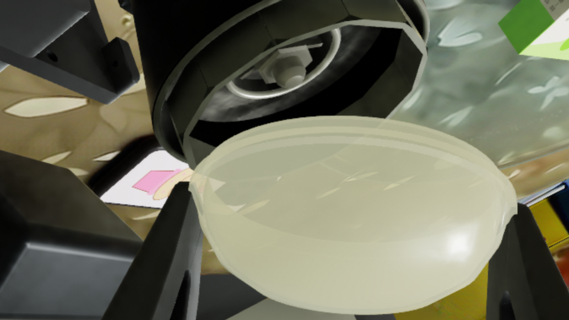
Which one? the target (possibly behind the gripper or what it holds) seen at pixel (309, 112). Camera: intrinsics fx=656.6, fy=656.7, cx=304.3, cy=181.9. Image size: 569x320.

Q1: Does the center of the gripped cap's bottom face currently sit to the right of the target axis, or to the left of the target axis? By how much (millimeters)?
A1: right, 0.3 mm
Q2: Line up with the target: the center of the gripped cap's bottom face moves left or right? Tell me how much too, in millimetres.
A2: left, 0.3 mm
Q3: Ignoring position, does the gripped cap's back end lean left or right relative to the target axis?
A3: left
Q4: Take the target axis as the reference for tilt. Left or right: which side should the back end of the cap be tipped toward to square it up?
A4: Right
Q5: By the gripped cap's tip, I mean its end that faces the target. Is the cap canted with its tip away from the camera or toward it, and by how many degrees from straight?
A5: Tip away from the camera, 8°
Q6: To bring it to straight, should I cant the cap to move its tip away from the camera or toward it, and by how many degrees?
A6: Tip toward the camera, 8°
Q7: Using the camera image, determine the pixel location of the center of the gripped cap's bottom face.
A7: (350, 192)
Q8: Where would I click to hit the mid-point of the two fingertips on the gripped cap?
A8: (349, 203)
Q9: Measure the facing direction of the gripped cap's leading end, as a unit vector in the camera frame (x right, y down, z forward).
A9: [0.08, -0.90, 0.43]
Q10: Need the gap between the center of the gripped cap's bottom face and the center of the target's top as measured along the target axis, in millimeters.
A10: 18.7 mm
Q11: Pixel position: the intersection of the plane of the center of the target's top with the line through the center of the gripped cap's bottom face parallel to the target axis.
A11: (310, 111)
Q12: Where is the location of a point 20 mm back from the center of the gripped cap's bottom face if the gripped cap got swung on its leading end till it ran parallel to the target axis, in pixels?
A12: (398, 291)
